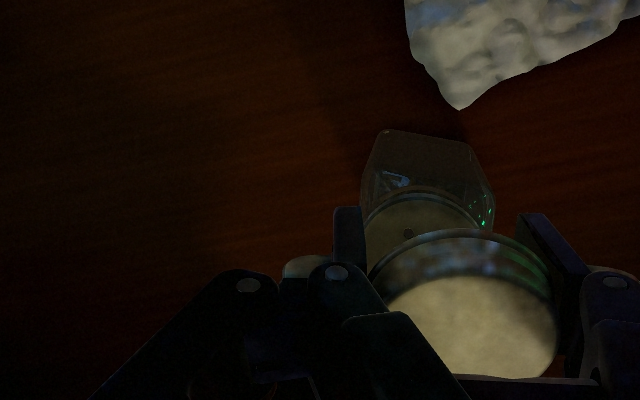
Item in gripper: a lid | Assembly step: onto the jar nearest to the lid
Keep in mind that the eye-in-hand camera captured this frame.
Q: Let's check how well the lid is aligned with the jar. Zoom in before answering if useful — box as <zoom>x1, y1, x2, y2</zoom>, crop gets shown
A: <zoom>270, 30, 640, 400</zoom>
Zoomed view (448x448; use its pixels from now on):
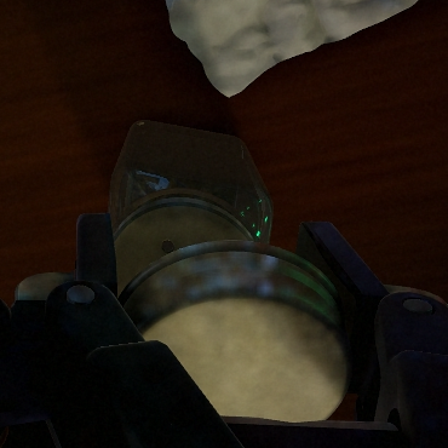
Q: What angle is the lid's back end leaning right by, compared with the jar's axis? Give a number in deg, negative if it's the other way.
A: +1
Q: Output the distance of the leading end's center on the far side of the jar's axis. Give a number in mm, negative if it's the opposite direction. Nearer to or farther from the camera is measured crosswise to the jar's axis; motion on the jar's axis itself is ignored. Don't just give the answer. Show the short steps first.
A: Leading end at (225, 331), jar at (183, 288)
Gap along the axis ≈ 35.5 mm
Pushed straight on, it lands at (212, 272)
Its miss has a component of 11.0 px toward the camera
Scale that way ≈ 3.88 px/mm
Offset = 11.0 / 3.88 = 2.8 mm
So: -2.8
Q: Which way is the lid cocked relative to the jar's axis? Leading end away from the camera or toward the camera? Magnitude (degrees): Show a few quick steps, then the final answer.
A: If it were straight, the lid would be seen about 24° from end-on
It's seen about 48° from end-on
Its back end leans 48 - 24 = 24° away from the camera, so its leading end points toward the camera
So: 24° toward
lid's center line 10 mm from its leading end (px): (234, 371)
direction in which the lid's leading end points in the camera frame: [0.02, -0.60, 0.80]
